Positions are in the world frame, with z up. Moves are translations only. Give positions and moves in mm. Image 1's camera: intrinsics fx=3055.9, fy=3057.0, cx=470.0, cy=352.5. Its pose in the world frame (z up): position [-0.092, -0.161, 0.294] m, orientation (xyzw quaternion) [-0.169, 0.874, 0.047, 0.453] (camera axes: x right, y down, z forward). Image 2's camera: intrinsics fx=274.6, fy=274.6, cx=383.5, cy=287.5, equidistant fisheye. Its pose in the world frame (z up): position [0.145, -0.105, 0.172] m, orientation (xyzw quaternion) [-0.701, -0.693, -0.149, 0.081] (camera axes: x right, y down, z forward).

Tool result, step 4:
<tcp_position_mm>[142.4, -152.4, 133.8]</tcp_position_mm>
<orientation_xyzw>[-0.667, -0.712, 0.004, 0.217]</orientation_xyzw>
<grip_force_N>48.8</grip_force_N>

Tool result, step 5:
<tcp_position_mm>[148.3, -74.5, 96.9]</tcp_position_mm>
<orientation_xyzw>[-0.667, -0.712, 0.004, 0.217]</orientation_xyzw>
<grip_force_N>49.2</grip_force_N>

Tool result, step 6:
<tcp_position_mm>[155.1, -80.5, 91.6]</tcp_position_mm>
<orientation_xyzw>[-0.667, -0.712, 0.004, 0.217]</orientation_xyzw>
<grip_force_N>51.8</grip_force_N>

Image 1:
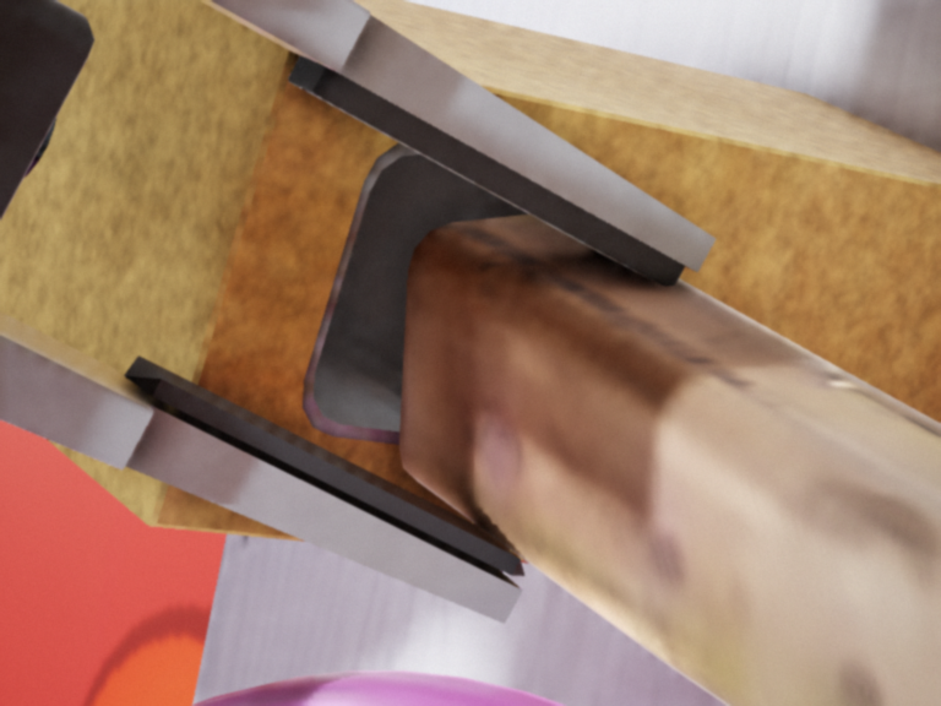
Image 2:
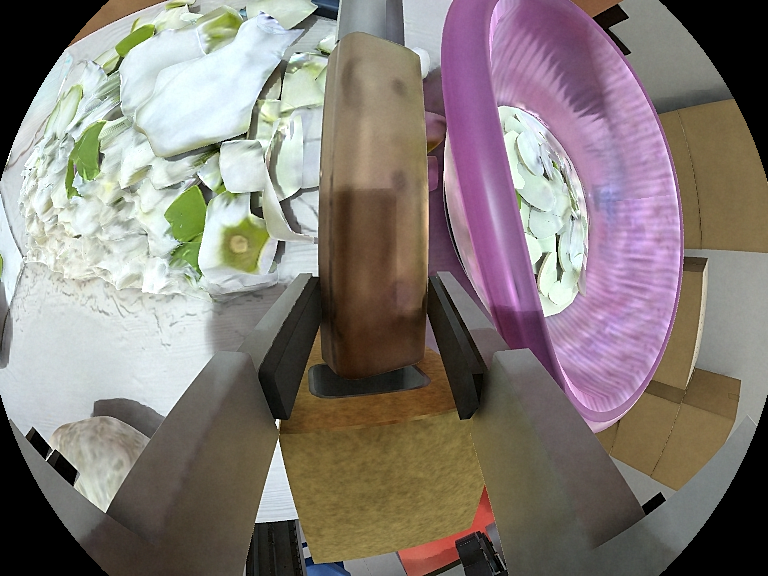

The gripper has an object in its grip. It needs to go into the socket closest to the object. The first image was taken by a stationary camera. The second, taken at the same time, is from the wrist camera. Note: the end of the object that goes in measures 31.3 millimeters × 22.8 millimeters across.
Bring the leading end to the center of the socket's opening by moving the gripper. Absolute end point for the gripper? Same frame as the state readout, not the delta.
[156.3, -84.9, 100.2]
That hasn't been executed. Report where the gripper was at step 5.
[148.3, -74.5, 96.9]
